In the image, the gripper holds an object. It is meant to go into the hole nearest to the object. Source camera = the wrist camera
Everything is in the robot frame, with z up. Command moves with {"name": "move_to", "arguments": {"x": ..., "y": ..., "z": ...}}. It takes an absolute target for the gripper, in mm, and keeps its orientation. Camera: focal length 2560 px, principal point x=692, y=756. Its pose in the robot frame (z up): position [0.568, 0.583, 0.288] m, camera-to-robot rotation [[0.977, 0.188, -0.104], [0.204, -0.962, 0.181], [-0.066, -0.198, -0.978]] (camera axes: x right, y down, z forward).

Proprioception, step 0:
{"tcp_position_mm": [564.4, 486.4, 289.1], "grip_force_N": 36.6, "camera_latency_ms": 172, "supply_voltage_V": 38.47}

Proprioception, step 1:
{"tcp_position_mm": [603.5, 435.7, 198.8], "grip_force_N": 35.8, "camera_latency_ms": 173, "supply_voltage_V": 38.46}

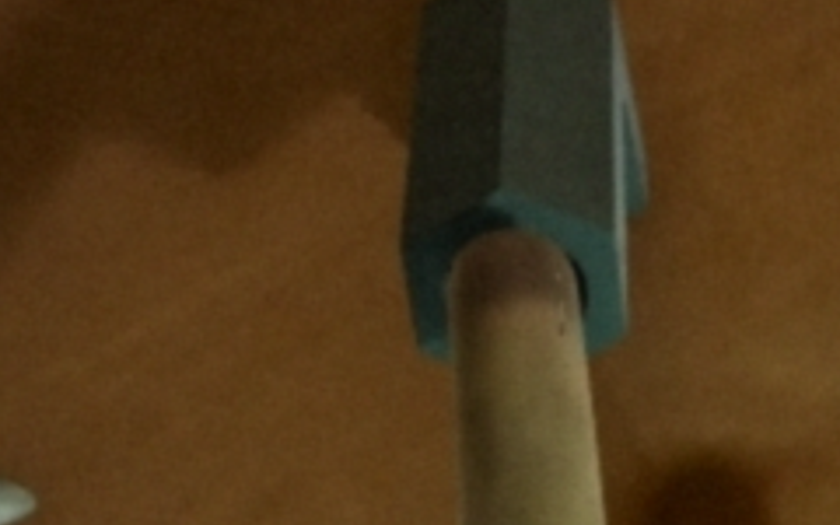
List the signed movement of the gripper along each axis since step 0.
[39.1, -50.7, -90.3]
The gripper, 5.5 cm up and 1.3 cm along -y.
{"name": "move_to", "arguments": {"x": 603.5, "y": 422.7, "z": 253.8}}
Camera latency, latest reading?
173 ms
